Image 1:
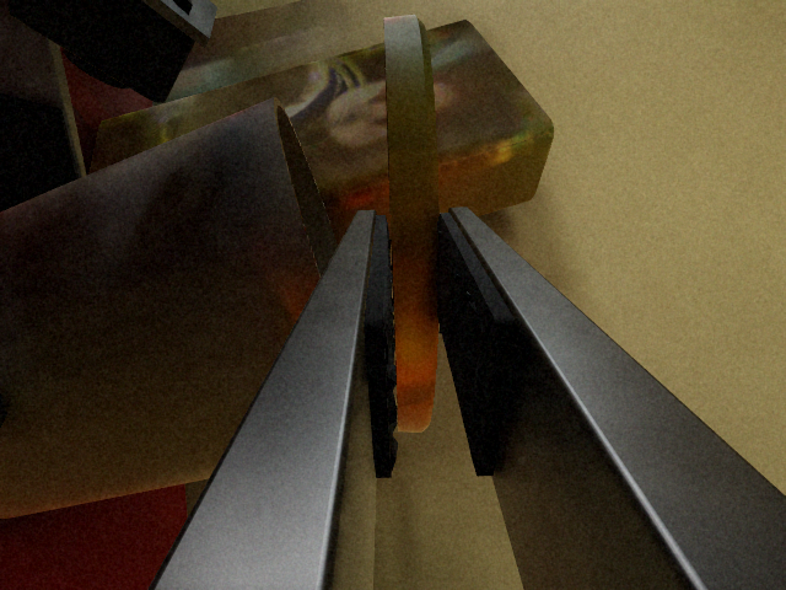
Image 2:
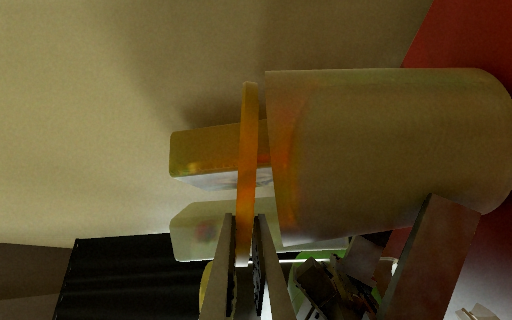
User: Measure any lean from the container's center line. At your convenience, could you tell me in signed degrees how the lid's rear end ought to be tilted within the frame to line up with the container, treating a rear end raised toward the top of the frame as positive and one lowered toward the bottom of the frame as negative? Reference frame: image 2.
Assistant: -9°
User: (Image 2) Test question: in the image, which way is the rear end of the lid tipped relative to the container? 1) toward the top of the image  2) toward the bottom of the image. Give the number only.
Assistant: 1
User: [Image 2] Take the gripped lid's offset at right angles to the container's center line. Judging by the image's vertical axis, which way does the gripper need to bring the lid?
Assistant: Up
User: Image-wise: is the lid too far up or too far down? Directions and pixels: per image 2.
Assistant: Too far down
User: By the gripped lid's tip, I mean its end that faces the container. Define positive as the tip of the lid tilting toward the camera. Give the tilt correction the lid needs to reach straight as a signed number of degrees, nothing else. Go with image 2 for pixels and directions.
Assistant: 12
